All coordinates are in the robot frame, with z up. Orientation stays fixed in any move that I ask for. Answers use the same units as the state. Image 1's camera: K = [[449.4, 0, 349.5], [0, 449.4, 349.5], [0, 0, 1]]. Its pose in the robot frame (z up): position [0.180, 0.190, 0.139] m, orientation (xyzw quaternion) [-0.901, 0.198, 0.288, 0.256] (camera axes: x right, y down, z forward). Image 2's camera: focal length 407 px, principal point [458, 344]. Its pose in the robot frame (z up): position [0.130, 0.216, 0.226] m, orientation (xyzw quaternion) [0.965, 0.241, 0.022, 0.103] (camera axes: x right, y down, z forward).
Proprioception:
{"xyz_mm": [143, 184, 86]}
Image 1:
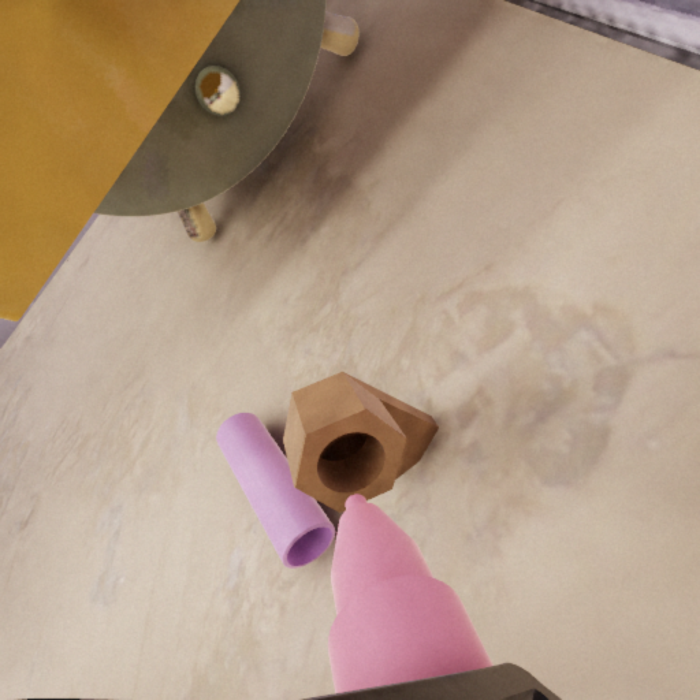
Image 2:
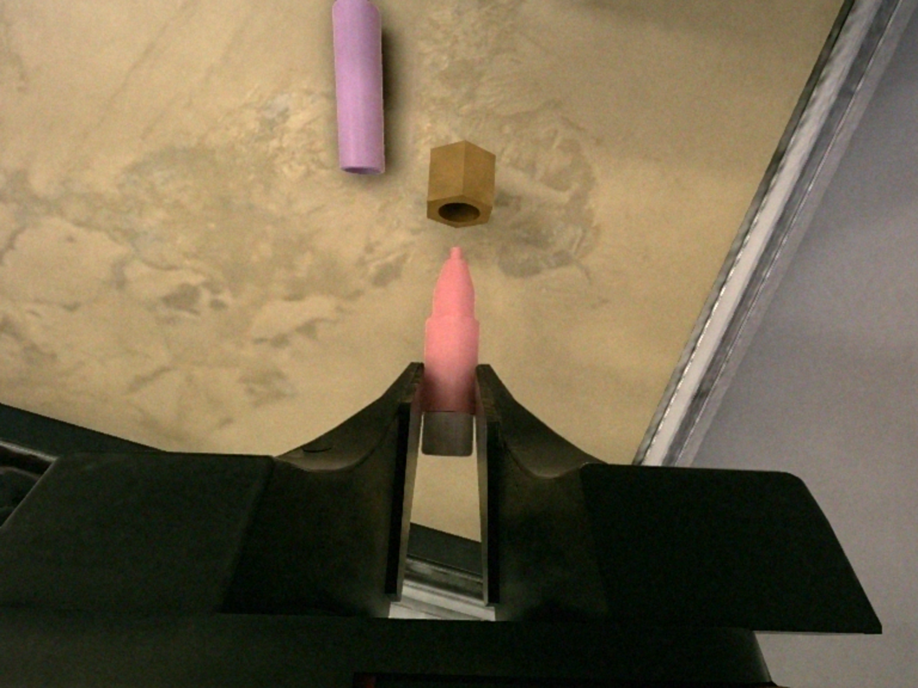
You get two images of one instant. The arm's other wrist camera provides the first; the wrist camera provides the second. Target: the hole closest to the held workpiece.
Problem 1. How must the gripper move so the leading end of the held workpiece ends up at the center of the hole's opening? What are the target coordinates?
[137, 197, 76]
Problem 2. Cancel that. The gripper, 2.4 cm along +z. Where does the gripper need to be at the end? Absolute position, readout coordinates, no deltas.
[143, 184, 110]
